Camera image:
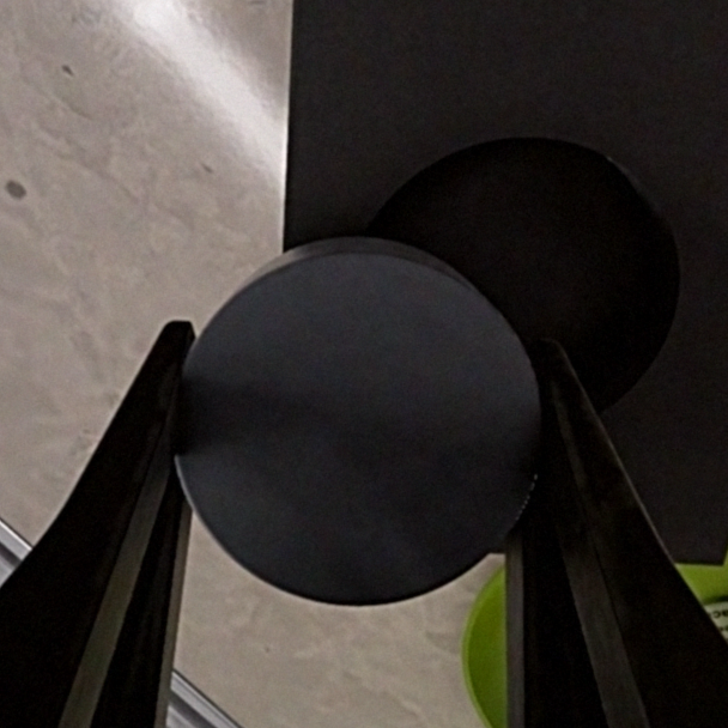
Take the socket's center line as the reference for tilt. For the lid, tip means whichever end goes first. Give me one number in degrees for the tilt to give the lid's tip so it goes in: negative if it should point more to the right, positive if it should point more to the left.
-2.8°
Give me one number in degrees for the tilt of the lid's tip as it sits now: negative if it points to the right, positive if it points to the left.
+2.8°
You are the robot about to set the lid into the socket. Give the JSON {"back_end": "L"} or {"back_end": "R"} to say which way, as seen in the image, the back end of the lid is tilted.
{"back_end": "R"}
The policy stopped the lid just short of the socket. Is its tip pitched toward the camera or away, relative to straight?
Its tip is pitched away from the camera.
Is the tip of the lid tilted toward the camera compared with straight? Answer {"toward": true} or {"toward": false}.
{"toward": false}
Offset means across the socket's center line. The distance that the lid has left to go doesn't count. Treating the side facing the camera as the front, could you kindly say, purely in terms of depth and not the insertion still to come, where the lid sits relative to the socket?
Behind it
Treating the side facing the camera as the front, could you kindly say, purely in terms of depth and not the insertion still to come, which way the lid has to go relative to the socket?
Toward the front
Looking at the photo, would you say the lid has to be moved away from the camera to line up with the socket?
No
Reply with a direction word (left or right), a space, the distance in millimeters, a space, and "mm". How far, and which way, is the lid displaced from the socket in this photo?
left 28.0 mm
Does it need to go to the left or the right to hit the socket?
right
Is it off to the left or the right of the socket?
left
